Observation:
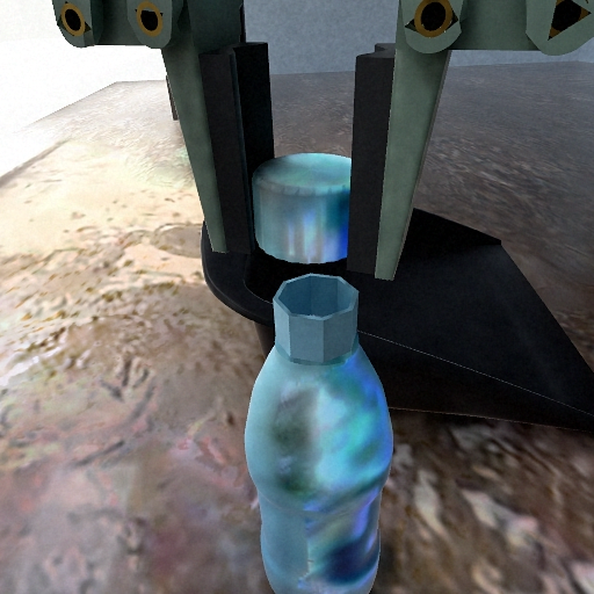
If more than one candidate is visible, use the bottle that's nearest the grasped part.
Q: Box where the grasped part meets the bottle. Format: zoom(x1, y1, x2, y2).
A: zoom(240, 140, 470, 370)
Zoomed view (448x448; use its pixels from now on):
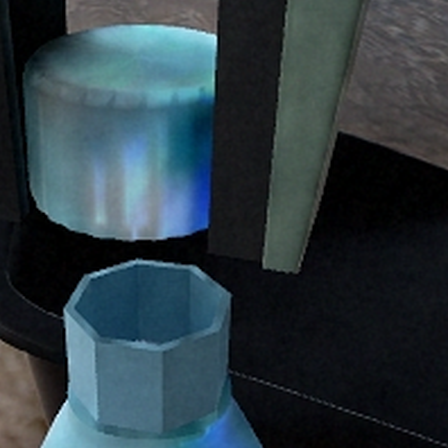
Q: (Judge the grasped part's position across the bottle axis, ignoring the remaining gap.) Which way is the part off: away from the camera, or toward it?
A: away
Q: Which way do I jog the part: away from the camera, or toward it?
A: toward
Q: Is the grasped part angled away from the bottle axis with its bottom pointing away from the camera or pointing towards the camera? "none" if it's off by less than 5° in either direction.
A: none
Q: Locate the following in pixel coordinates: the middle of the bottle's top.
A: (148, 301)
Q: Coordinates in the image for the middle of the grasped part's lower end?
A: (137, 187)
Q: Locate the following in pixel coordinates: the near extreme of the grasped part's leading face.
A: (137, 242)
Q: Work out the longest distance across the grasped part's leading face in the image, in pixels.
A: 215
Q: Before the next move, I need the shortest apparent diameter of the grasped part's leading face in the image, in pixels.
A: 98
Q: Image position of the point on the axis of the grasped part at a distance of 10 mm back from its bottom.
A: (137, 124)
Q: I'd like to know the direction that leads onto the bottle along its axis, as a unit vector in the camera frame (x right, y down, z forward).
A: [0.03, 0.83, 0.55]
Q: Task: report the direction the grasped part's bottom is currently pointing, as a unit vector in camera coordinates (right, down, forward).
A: [0.02, 0.82, 0.57]
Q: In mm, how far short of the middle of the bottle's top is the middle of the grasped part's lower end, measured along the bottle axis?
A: 19 mm
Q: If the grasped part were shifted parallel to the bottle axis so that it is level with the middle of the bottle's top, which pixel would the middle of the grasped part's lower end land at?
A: (139, 293)
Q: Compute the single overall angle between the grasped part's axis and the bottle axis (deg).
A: 1
